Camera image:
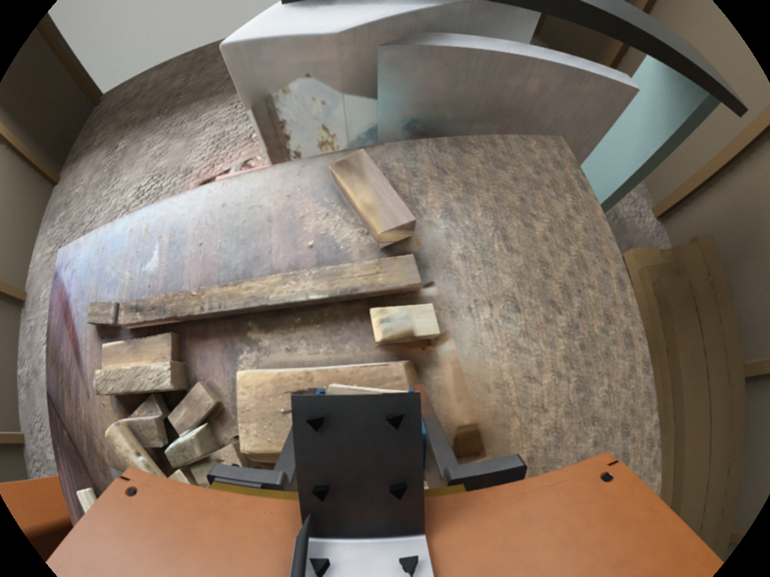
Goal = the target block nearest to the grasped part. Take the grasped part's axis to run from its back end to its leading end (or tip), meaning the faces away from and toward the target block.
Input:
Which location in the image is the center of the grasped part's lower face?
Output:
(368, 408)
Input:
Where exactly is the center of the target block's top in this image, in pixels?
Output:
(323, 413)
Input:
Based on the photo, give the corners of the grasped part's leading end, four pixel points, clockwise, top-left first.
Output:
(332, 383), (408, 391), (404, 432), (328, 424)
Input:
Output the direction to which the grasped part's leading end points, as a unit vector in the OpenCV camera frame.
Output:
[-0.03, 0.28, 0.96]
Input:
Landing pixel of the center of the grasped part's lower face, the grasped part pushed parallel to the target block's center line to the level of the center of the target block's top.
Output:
(369, 406)
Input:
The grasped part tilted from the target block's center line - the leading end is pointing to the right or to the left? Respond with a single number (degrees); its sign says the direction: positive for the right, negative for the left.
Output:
0
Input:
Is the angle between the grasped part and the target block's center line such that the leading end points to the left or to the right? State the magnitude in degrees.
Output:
0°
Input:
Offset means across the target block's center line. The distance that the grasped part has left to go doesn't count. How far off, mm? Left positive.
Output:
-28.5 mm
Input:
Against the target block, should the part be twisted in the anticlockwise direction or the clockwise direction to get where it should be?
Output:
anticlockwise
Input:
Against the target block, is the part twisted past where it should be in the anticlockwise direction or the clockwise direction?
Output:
clockwise
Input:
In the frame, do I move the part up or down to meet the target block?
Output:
down
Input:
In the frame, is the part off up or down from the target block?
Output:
up
